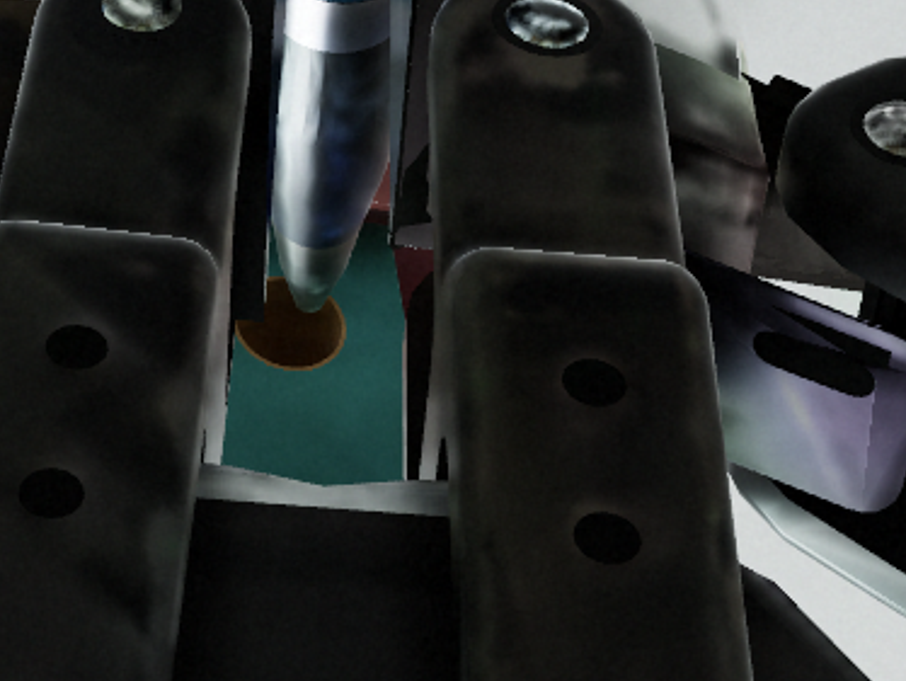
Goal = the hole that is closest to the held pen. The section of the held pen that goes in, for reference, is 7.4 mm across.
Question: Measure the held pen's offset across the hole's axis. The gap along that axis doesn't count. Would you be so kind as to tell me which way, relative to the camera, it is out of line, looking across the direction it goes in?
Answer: Toward the camera
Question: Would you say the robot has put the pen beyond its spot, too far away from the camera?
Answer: No
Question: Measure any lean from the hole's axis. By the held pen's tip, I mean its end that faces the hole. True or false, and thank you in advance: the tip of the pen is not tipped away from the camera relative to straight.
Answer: False
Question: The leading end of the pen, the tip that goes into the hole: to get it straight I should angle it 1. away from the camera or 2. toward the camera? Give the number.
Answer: 2
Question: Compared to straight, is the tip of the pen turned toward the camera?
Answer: No
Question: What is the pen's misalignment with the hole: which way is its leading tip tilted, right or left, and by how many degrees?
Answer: Right, 6 degrees
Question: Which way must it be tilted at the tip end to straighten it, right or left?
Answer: left
